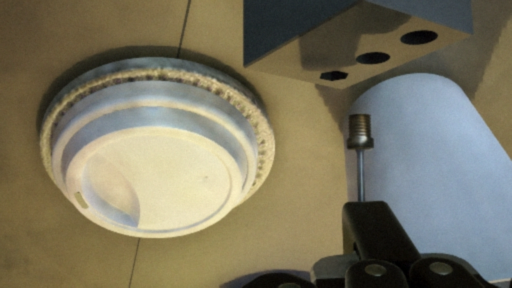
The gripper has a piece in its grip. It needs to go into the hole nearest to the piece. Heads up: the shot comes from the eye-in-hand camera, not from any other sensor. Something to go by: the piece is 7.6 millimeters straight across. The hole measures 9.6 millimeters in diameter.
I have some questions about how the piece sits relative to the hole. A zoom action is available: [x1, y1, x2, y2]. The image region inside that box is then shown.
[272, 20, 512, 260]
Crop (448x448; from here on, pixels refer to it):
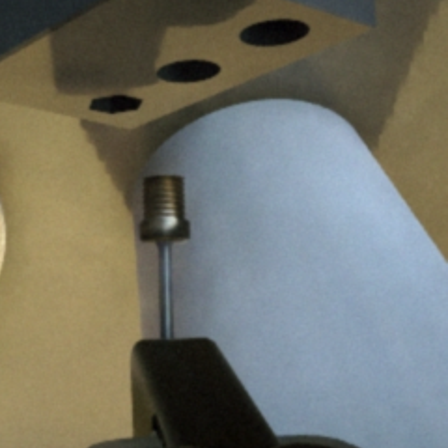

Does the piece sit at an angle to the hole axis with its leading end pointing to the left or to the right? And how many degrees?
right, 1°

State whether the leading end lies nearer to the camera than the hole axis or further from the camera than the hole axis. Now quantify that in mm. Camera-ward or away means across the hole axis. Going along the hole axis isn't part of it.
further, 2.3 mm

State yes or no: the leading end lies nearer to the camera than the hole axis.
no

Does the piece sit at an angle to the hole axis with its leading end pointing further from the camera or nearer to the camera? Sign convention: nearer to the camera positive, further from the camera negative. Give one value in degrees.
6

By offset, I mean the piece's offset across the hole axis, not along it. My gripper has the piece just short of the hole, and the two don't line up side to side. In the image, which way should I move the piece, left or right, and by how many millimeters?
Right, 4.5 mm

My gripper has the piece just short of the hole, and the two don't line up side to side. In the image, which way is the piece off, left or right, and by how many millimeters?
Left, 4.5 mm

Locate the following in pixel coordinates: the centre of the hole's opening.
(188, 71)

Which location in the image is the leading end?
(163, 179)

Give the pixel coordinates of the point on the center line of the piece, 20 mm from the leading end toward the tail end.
(166, 311)

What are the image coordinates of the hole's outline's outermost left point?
(156, 73)

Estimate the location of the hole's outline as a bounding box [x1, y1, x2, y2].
[156, 59, 220, 82]

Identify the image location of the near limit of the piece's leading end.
(162, 175)

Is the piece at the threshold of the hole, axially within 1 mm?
no

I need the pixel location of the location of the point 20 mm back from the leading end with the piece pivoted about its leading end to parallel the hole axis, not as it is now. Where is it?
(169, 309)

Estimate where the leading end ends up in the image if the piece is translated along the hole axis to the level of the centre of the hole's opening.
(158, 79)

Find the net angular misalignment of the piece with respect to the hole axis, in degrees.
6°
